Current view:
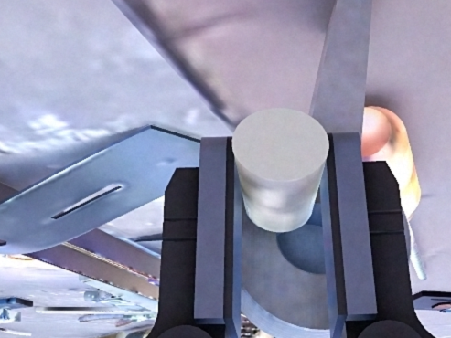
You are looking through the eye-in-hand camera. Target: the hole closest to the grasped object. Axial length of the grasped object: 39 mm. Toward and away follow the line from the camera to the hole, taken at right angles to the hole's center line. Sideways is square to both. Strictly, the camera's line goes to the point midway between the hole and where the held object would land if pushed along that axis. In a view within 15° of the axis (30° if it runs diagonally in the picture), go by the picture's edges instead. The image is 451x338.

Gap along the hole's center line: 2.6 mm
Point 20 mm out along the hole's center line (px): (333, 214)
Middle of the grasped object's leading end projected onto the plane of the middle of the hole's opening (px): (277, 209)
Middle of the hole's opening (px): (319, 238)

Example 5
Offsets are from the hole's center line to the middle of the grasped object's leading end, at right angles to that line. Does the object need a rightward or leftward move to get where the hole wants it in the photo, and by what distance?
Rightward, 12.1 mm

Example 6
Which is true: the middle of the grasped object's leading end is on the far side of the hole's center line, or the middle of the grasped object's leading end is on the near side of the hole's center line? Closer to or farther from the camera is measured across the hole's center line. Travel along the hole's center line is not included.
Far side

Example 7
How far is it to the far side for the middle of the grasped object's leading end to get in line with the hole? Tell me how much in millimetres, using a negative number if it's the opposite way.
-2.4

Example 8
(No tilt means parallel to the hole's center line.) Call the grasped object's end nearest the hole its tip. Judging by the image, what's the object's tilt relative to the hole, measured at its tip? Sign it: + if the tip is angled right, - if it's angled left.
4.1°
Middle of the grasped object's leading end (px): (278, 206)
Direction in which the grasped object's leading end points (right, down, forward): [0.03, 0.28, 0.96]
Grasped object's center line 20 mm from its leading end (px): (279, 178)
